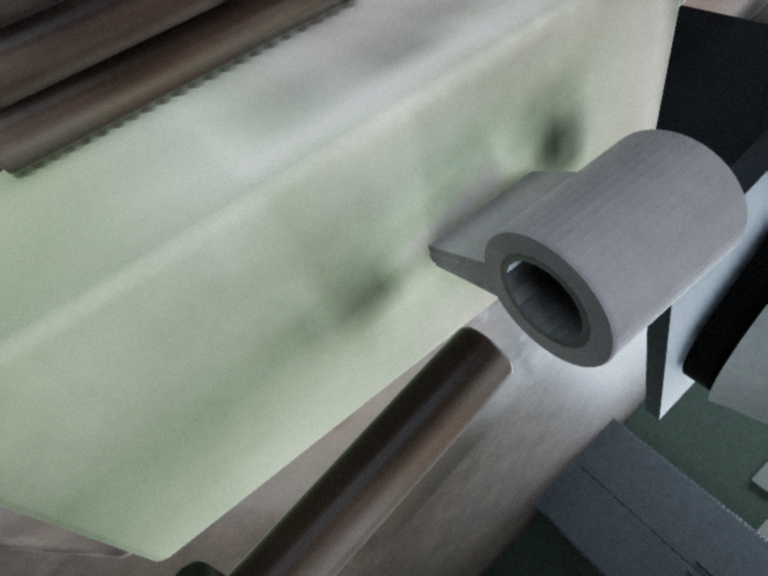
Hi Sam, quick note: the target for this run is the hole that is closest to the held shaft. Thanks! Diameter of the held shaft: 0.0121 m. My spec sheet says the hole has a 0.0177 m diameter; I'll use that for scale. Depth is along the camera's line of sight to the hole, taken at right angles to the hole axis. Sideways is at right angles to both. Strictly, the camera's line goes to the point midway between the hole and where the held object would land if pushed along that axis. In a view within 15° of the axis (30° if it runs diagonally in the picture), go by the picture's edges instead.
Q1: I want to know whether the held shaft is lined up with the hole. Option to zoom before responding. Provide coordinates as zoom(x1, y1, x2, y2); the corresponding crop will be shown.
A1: zoom(250, 116, 710, 576)
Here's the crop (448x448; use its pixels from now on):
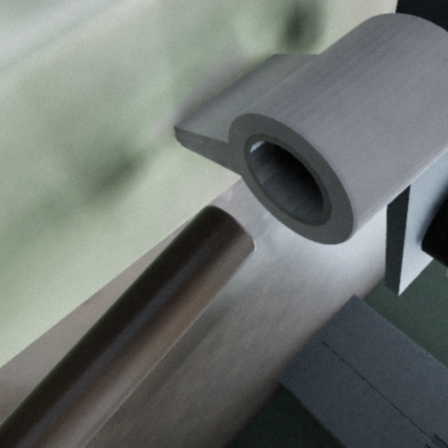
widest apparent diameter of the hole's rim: 96 px
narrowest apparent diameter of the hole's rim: 45 px
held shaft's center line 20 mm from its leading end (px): (156, 308)
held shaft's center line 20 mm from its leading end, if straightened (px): (146, 296)
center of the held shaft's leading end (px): (232, 226)
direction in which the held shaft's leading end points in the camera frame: [0.69, -0.69, 0.22]

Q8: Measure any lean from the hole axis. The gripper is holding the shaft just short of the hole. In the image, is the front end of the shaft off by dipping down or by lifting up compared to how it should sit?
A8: up

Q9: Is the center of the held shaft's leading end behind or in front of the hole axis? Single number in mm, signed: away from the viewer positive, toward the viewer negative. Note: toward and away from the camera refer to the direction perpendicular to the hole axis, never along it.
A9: -0.2
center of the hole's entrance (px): (284, 180)
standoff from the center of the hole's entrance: 14.0 mm

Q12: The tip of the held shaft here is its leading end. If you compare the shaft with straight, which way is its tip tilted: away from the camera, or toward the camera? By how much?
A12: Toward the camera, 5 degrees
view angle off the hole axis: 62°
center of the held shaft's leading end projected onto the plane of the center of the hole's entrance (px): (286, 181)
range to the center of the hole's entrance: 10.0 cm
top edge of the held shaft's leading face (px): (206, 203)
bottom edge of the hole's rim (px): (317, 217)
